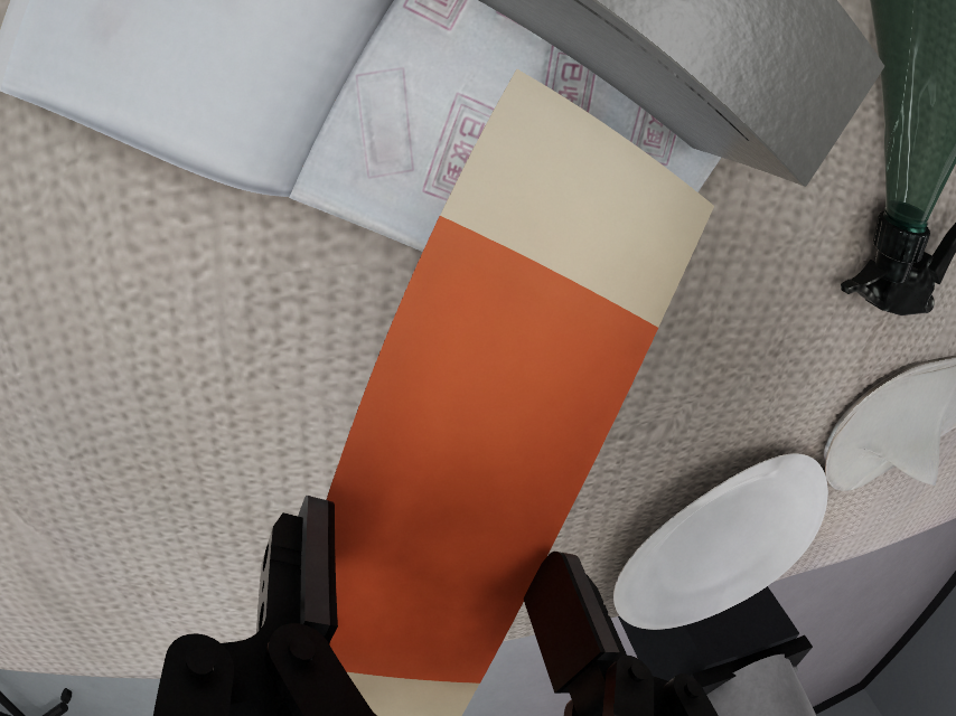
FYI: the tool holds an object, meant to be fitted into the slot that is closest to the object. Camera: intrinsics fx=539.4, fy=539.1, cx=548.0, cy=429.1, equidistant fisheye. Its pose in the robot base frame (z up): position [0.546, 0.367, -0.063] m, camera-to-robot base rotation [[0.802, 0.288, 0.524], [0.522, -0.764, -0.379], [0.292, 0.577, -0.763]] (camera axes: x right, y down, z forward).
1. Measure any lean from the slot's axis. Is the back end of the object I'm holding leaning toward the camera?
Yes.
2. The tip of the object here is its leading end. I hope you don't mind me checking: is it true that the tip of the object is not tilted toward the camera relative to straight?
Yes
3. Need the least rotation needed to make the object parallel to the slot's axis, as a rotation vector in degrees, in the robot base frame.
[15, 0, -1]
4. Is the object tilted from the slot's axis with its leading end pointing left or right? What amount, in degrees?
7° left
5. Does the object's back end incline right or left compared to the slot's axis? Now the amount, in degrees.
7° right
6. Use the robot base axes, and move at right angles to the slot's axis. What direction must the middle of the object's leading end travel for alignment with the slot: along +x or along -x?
+x
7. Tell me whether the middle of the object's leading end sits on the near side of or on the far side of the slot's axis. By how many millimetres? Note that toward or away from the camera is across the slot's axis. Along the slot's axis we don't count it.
6.9 mm to the near side
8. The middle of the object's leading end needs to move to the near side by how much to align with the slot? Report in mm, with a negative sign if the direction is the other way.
-6.9
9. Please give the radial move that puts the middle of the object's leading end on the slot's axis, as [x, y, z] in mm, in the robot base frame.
[1.4, 0.0, -6.9]
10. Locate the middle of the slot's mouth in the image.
(669, 69)
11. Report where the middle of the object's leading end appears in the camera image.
(627, 140)
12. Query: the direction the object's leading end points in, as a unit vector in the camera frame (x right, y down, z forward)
[0.42, -0.89, -0.17]
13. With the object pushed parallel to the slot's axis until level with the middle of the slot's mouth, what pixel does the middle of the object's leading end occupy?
(678, 66)
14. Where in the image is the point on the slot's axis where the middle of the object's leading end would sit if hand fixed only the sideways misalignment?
(620, 140)
